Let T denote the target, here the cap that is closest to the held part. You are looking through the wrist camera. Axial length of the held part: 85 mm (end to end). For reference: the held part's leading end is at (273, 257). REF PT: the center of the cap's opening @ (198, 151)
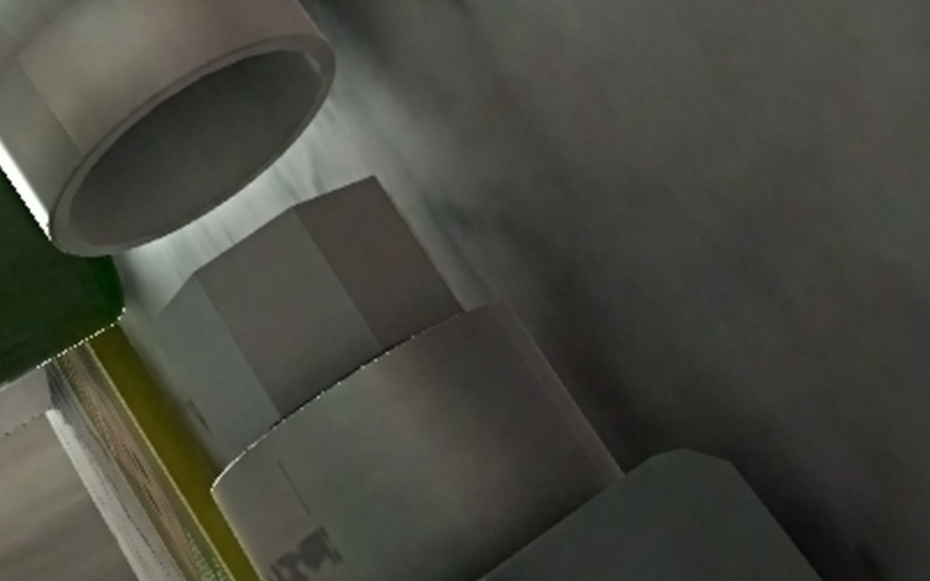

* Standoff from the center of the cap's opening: 11 mm
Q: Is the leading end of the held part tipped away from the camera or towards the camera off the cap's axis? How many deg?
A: Towards, 4 degrees
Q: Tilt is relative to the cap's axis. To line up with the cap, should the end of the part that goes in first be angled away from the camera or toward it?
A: away
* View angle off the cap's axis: 68 degrees
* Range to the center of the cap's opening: 13.2 cm
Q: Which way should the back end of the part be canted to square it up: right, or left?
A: It should be canted right.
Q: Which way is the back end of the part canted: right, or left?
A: It's canted left.
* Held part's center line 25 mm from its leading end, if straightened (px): (448, 505)
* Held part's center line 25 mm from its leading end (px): (435, 517)
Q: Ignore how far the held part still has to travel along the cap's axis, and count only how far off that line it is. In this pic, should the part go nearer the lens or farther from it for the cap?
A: Nearer
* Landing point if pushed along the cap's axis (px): (205, 162)
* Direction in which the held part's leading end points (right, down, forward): [-0.53, -0.80, 0.30]
